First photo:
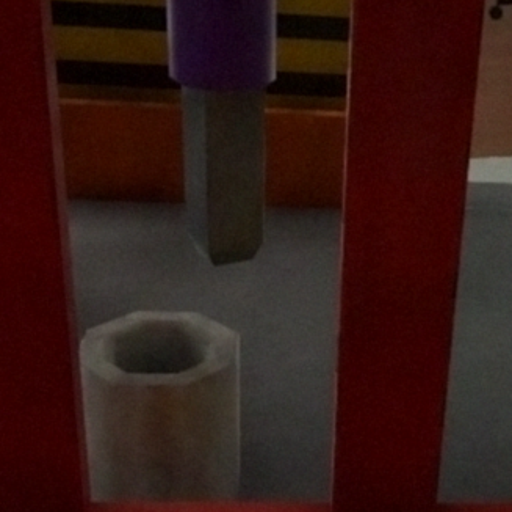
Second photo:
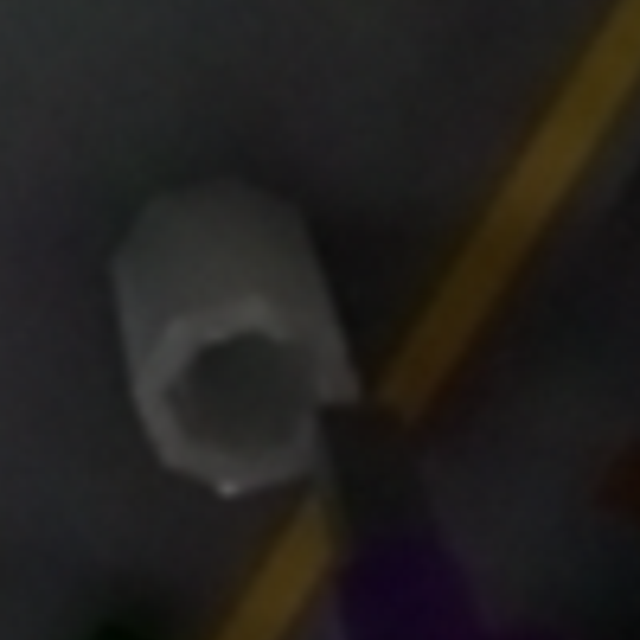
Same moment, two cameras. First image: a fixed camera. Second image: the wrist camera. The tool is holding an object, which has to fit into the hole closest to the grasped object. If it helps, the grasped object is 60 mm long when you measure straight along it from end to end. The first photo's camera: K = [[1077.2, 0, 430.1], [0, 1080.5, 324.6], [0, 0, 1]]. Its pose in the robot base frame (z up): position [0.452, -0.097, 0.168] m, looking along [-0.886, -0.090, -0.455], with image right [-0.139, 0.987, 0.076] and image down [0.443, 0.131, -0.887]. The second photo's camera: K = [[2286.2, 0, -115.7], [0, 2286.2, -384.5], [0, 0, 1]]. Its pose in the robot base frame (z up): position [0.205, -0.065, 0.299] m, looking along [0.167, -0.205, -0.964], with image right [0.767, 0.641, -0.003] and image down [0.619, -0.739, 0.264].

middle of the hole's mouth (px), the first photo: (159, 345)
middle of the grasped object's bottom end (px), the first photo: (225, 256)
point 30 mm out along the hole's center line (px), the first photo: (150, 142)
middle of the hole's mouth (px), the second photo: (248, 395)
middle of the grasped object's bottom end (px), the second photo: (349, 425)
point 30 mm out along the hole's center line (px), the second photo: (297, 592)
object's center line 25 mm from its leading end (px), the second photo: (404, 603)
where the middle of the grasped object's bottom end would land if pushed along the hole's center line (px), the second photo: (319, 333)
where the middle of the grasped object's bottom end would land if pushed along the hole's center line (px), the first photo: (226, 357)

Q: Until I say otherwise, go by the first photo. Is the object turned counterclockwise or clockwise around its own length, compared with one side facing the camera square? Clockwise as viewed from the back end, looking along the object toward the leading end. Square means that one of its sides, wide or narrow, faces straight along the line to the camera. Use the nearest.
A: counterclockwise

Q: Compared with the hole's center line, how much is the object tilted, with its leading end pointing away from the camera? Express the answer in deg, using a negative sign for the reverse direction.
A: 0

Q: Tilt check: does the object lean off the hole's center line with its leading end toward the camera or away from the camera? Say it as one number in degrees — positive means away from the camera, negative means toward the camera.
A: 0

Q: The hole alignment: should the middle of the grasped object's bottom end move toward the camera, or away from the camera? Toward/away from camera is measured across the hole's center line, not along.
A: away

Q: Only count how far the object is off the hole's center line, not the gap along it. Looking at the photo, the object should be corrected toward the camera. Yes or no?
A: No
